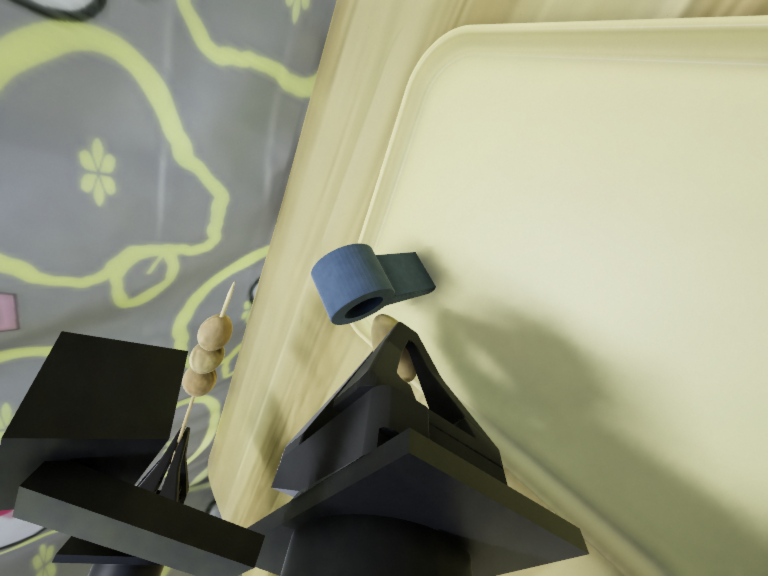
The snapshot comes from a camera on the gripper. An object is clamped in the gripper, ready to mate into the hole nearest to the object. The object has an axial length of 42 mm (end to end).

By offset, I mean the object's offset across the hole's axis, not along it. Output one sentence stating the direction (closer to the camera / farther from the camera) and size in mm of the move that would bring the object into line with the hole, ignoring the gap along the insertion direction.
Move it 5.5 mm closer to the camera.

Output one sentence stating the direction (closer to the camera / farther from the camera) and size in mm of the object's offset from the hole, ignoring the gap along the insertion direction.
The object is 5.5 mm farther from the camera.

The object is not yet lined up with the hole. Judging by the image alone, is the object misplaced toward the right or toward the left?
Toward the right

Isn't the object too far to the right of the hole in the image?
Yes

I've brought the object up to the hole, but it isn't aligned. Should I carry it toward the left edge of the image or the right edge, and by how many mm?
The left edge, 5.7 mm
